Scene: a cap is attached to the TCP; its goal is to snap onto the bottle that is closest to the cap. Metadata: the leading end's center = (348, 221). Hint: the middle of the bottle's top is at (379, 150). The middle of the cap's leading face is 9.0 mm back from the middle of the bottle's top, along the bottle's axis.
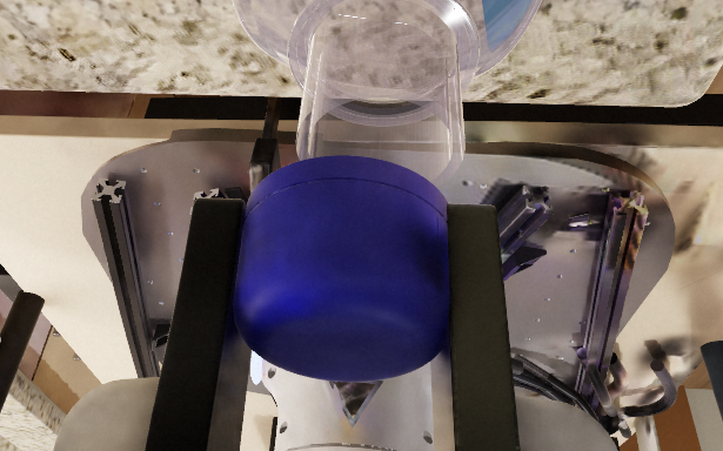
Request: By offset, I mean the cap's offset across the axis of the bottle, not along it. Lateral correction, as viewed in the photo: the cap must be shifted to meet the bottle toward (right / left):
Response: Right
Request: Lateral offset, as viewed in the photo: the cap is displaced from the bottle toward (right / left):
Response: Left
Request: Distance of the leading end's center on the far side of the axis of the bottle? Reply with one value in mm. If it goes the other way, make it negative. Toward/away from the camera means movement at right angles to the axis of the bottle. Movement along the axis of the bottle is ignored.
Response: +6
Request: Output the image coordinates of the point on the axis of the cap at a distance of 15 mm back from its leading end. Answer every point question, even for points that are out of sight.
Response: (342, 311)
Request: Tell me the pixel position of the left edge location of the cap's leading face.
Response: (246, 216)
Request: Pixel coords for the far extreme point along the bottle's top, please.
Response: (375, 201)
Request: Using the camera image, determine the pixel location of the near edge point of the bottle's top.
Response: (384, 87)
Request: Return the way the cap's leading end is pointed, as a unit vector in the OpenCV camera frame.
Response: [0.07, -0.80, 0.60]
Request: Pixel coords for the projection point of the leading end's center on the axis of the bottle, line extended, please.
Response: (377, 198)
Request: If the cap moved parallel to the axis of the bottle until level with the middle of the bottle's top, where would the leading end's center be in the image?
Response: (351, 175)
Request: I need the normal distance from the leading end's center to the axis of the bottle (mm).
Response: 7
